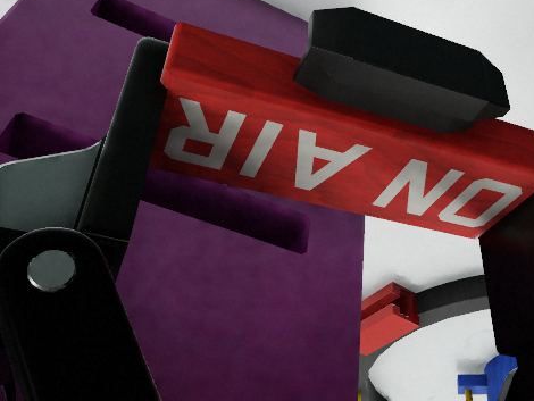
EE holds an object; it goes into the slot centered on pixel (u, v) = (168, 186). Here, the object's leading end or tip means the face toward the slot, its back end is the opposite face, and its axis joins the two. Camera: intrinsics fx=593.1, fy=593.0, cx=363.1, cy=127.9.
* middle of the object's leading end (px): [325, 184]
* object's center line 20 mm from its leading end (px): [365, 129]
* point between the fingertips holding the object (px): [349, 98]
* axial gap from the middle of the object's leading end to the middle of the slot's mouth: 31.5 mm
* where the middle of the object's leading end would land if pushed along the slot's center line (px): [268, 261]

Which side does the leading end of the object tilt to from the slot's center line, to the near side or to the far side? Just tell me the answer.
far side

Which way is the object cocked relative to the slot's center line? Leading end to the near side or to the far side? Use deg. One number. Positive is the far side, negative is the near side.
7

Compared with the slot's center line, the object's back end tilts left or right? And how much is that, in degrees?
1° left

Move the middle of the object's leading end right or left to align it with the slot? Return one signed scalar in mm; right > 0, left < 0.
-29.8

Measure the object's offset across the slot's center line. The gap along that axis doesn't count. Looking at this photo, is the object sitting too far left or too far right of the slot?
It's sitting too far right.

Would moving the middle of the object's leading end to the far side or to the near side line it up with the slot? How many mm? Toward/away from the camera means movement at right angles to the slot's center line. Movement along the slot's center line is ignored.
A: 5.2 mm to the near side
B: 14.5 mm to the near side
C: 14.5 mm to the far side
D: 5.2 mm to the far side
D

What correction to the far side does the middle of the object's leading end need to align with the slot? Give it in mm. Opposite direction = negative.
5.2

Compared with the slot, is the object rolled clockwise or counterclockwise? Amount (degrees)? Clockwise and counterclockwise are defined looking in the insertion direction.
7° counterclockwise

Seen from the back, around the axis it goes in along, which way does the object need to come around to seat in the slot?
Clockwise
